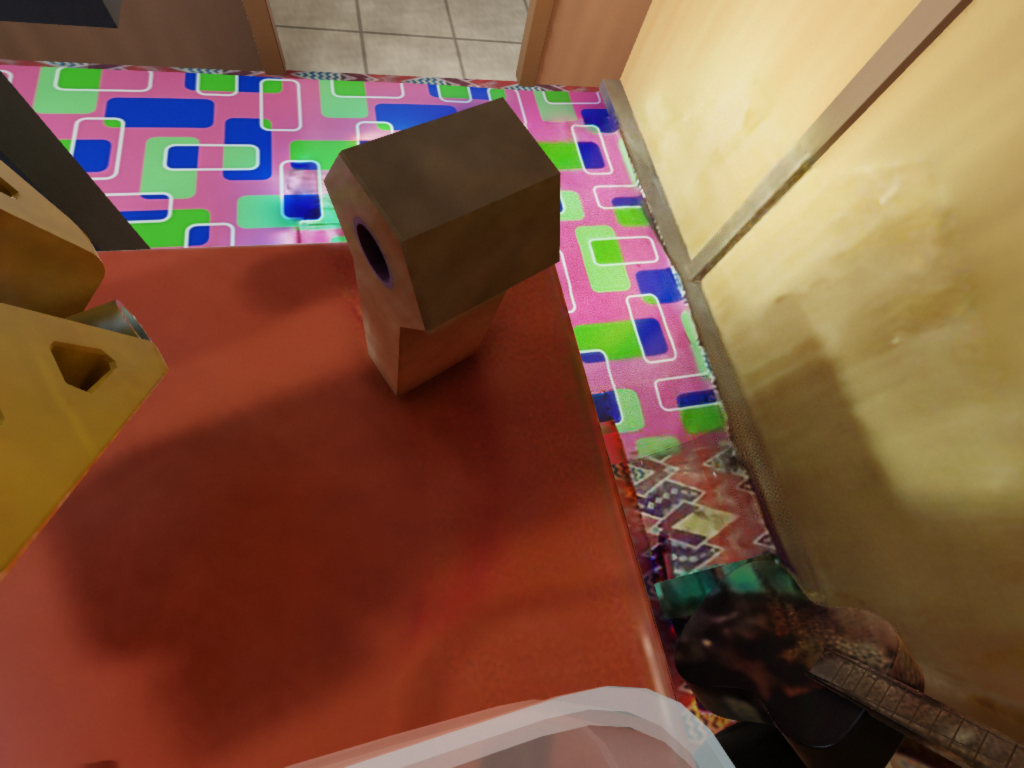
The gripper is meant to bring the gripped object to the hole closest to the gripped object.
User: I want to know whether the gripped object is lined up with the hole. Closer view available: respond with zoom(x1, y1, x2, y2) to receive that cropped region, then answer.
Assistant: zoom(0, 0, 470, 470)
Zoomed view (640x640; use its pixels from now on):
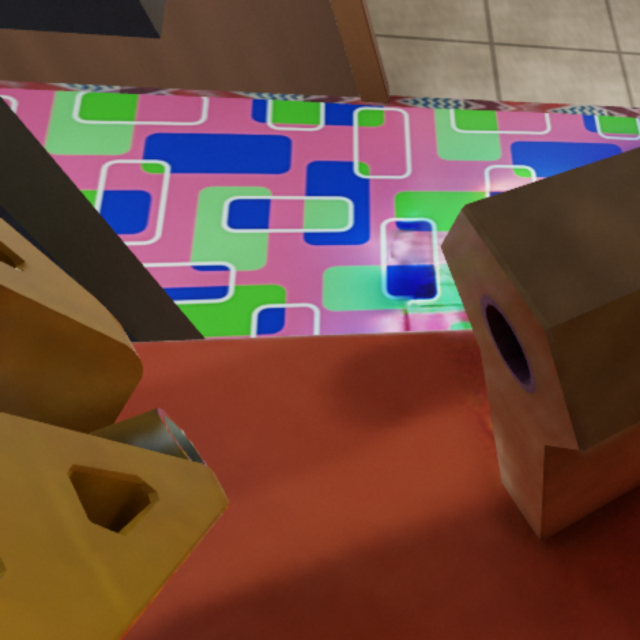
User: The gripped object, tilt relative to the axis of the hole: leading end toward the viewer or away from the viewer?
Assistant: Away
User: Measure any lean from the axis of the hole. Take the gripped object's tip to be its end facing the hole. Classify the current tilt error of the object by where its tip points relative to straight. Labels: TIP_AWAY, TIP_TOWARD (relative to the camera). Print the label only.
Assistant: TIP_AWAY
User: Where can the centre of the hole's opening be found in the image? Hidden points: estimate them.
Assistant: (508, 345)
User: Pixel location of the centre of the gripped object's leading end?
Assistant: (186, 445)
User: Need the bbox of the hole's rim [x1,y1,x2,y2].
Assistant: [485, 303, 530, 385]
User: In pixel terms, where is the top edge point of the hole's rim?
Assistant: (487, 304)
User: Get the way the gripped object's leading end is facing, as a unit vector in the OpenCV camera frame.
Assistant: [0.77, -0.49, 0.40]
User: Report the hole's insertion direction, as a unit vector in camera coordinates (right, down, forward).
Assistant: [0.79, -0.50, 0.37]
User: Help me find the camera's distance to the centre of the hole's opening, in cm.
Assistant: 7.9 cm
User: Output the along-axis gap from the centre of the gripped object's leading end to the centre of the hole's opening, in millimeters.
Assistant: 33.0
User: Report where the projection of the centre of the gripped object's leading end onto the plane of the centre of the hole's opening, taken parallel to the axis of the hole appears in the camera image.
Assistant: (493, 318)
